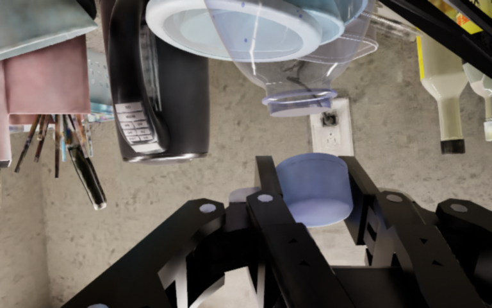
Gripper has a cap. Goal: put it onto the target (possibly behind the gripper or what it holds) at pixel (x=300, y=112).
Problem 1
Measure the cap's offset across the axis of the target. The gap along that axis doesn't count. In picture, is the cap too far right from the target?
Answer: Yes
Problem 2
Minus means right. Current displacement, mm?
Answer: -1.7 mm
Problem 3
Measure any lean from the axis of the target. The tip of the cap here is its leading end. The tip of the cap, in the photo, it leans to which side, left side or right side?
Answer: left
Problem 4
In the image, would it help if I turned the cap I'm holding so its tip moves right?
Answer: Yes
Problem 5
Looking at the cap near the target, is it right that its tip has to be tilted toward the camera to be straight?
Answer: Yes
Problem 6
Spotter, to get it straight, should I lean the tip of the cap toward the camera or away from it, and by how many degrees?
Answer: Toward the camera, 30°
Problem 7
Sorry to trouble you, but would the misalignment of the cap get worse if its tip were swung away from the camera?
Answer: Yes
